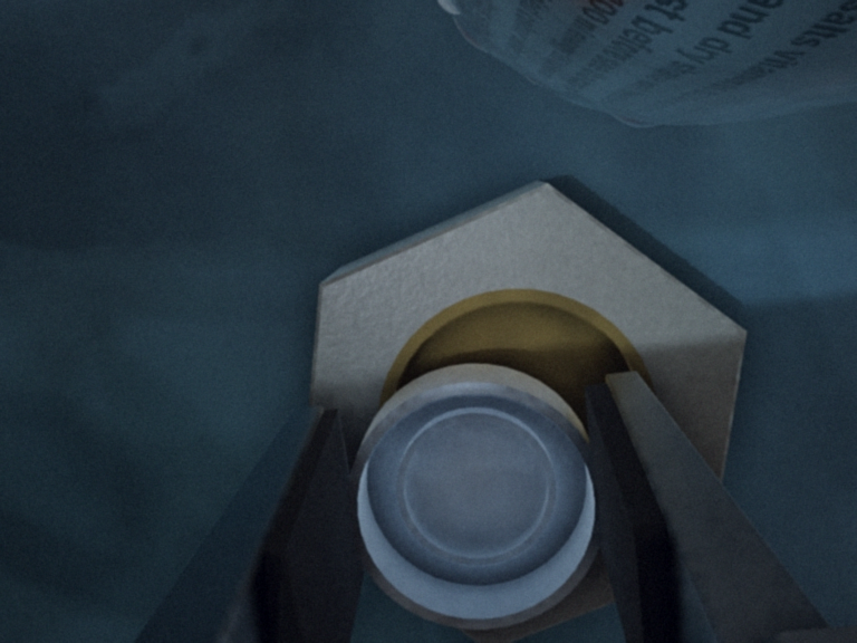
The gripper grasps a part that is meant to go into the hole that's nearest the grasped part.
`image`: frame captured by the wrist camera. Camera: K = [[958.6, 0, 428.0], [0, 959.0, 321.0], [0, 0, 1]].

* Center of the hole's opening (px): (517, 428)
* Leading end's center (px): (476, 478)
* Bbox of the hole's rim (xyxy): [390, 301, 646, 549]
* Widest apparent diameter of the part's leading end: 238 px
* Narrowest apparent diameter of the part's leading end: 225 px
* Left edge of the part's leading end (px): (358, 487)
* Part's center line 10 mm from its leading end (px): (475, 503)
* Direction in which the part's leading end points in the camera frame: [0.06, -0.17, 0.98]
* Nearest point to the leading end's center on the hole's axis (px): (517, 429)
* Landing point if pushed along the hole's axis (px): (476, 476)
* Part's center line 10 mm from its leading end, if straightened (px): (476, 502)
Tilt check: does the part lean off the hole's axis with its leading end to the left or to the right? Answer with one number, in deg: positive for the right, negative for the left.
1
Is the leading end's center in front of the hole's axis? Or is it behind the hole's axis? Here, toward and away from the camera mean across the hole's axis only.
Behind
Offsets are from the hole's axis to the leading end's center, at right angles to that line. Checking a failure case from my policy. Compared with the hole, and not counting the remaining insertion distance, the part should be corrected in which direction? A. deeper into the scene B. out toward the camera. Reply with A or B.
B
